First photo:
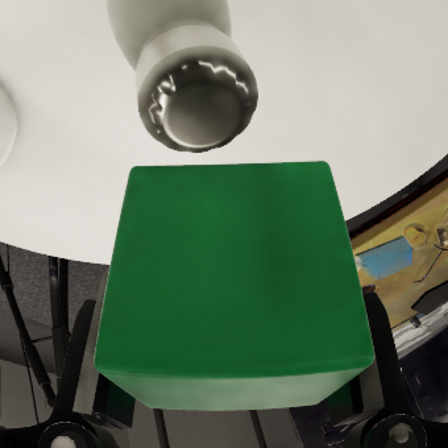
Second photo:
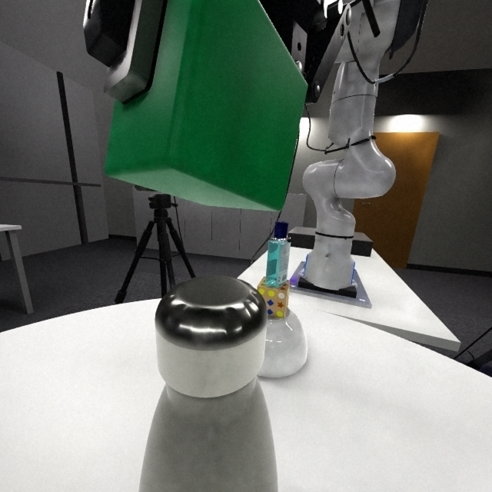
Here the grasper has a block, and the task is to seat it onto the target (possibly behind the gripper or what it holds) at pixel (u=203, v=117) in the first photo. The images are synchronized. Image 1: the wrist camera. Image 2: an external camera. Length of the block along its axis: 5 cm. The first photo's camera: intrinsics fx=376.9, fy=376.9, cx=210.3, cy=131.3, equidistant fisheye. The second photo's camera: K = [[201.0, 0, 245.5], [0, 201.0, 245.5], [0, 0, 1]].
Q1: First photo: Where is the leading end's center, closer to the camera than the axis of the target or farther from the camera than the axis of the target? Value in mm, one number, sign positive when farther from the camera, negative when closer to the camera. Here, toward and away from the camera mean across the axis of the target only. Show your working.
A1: The first photo: leading end at (230, 221), target at (203, 117)
The second photo: leading end at (196, 194), target at (214, 288)
Let g be the gap along the axis, d the offset away from the first photo's camera, and s the offset to the right in the first photo
s ≈ -2.2 mm
In the first photo it looks 30.7 mm out along the axis: 0.63 g + 0.78 d + 0.01 s = 30.7
In the second photo it looks 35.4 mm out along the axis: 0.9 g + 0.28 d - 0.33 s = 35.4
Solving: g = 35.1 mm, d = 11.0 mm
Final answer: +11.0
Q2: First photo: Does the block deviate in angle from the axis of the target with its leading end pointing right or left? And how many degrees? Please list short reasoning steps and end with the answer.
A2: Leading end at (230, 221)
50 mm back along its center line: (233, 398)
If it were straight, that would be at (285, 389)
The difference has a component of 51.0 px left
At about 4.54 px/mm, that's 51.0 / 4.54 = 11.2 mm
Its tail end leans asin(11.2 / 50) = 13° that way, so its leading end points right
Final answer: Right, 13°
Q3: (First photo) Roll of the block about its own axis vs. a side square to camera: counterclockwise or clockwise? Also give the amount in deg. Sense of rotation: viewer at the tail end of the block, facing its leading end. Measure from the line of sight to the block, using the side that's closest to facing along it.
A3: Clockwise, 1°
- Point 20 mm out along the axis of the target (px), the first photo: (217, 157)
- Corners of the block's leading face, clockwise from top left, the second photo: (102, 175), (169, 164), (283, 212), (206, 206)
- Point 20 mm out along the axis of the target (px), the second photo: (214, 237)
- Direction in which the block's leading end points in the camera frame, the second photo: [-0.19, 0.98, 0.06]
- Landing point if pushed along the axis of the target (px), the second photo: (197, 279)
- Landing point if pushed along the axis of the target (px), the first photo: (205, 143)
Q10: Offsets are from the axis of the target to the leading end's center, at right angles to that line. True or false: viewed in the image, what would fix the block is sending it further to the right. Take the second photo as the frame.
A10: True
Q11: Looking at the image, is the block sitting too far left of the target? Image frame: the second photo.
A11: Yes
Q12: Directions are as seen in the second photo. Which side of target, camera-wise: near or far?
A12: Far.
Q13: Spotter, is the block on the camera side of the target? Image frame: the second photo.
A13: No
